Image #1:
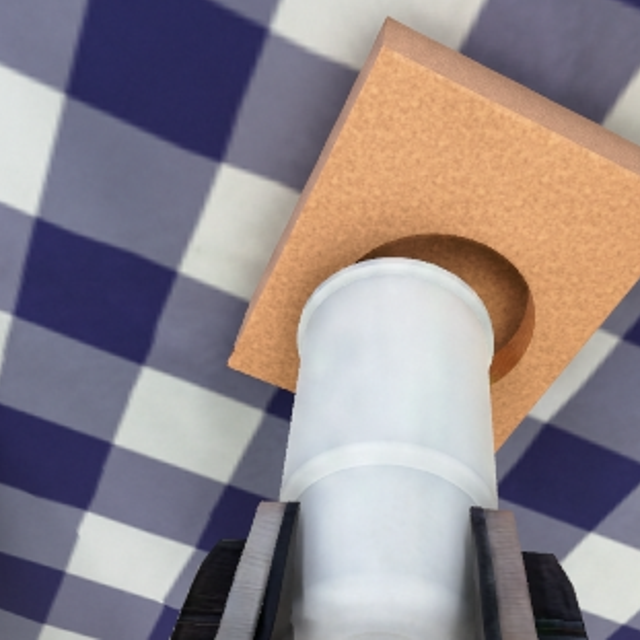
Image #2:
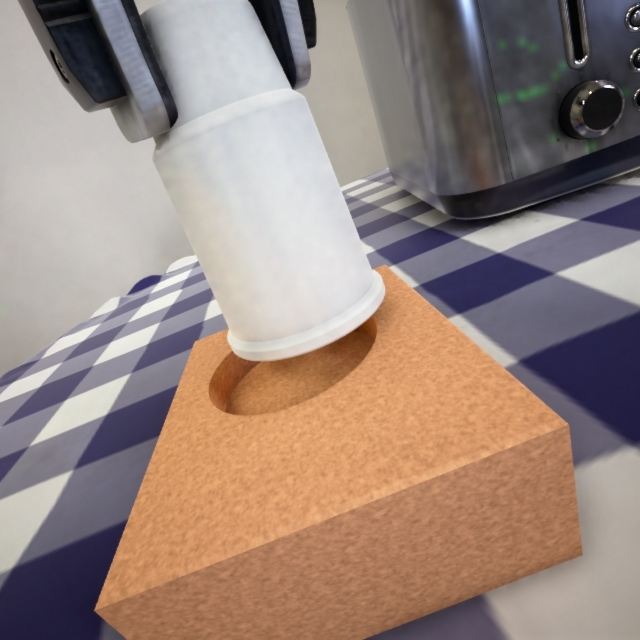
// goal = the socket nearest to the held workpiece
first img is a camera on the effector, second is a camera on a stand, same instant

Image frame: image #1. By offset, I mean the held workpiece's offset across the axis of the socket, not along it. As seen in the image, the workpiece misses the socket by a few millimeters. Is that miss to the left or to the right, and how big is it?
To the left, 8.8 mm
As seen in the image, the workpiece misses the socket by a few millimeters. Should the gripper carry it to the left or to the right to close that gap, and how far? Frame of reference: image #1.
To the right, 8.8 mm
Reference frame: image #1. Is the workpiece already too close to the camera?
Yes
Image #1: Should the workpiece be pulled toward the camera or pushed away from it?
pushed
